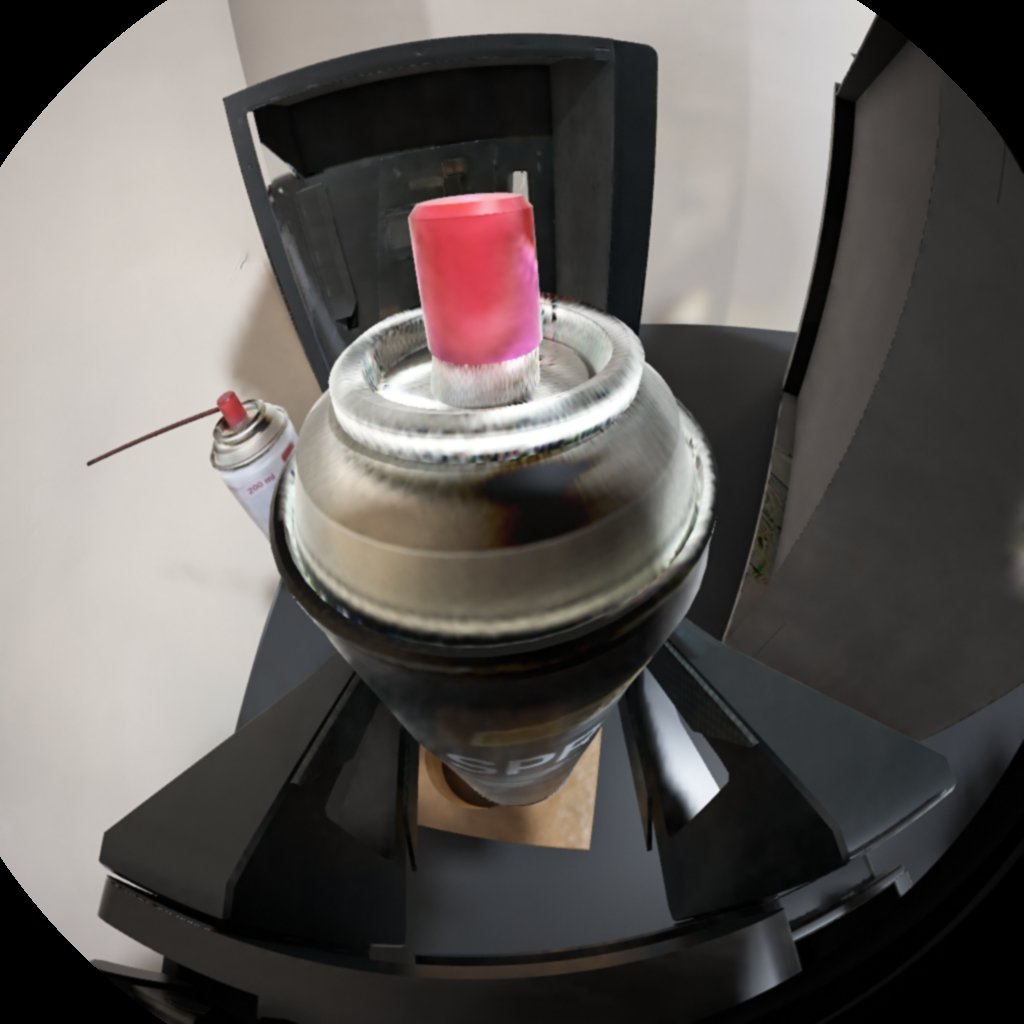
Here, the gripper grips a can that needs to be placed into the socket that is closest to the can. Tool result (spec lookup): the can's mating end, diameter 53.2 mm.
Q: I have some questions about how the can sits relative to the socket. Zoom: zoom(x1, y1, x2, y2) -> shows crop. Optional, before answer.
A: zoom(280, 350, 850, 920)
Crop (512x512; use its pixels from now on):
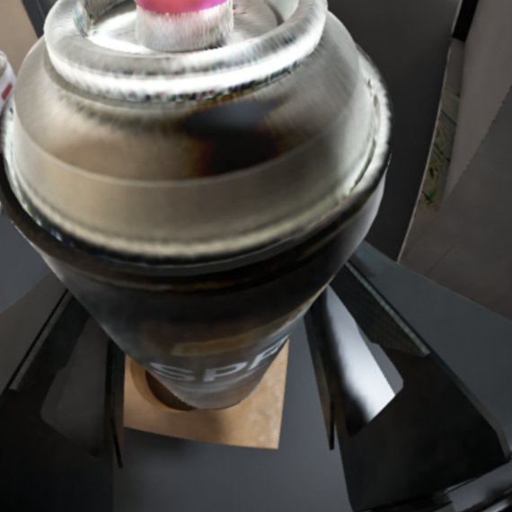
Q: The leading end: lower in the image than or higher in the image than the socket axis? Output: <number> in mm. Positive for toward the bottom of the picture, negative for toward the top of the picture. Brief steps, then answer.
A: Leading end at [212, 357], socket at [176, 365]
Gap along the axis ≈ 26.7 mm
Pushed straight in, it lands at [217, 363]
Its miss has a component of 1.9 px toward the top of the picture
Scale that way ≈ 1.72 px/mm
Offset = 1.9 / 1.72 = 1.1 mm
So: -1.1
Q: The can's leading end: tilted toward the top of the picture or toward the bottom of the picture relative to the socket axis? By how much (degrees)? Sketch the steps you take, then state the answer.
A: Leading end at [212, 357]
50 mm back along its center line: [210, 332]
If it were straight, that would be at [199, 342]
The difference has a component of 9.3 px toward the top of the picture
At about 2.6 px/mm, that's 9.3 / 2.6 = 3.6 mm
Its back end leans asin(3.6 / 50) = 4° that way, so its leading end points toward the bottom of the picture
So: Down, 4°
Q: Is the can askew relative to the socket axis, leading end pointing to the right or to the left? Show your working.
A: Leading end at [212, 357]
50 mm back along its center line: [210, 332]
If it were straight, that would be at [199, 342]
The difference has a component of 11.4 px to the right
At about 2.73 px/mm, that's 11.4 / 2.73 = 4.2 mm
Its back end leans asin(4.2 / 50) = 5° that way, so its leading end points to the left
So: Left
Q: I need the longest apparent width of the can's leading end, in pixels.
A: 108 px
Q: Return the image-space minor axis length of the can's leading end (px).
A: 102 px
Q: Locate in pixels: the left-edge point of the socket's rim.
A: [129, 363]
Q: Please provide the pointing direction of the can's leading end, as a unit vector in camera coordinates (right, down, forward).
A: [0.02, 0.68, 0.73]
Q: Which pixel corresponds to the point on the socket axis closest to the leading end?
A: [166, 359]
